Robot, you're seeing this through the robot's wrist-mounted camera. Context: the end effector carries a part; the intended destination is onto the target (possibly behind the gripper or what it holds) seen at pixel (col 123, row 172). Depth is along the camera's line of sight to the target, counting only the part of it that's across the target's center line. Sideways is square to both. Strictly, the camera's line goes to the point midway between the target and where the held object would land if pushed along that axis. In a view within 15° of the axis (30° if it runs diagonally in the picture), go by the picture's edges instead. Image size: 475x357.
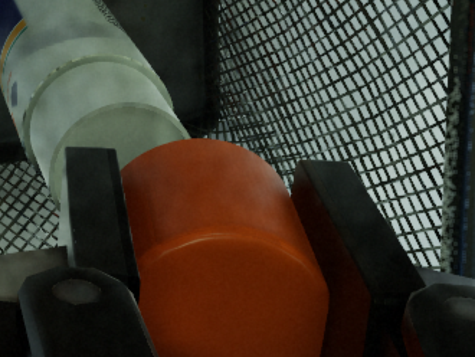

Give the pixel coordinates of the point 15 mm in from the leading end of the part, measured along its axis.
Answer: (209, 284)

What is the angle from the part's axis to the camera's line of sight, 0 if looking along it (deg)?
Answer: 30

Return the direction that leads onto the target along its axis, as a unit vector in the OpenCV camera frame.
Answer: [-0.11, -0.35, 0.93]

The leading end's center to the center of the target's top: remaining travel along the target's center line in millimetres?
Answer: 26.3 mm

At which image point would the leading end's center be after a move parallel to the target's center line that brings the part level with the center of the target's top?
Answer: (148, 153)

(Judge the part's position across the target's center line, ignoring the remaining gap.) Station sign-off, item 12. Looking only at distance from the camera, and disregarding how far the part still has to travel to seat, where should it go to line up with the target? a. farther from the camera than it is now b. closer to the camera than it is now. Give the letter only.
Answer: a

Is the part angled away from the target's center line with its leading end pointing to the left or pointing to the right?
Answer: right

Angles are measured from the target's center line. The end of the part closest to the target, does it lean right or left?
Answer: It leans right.
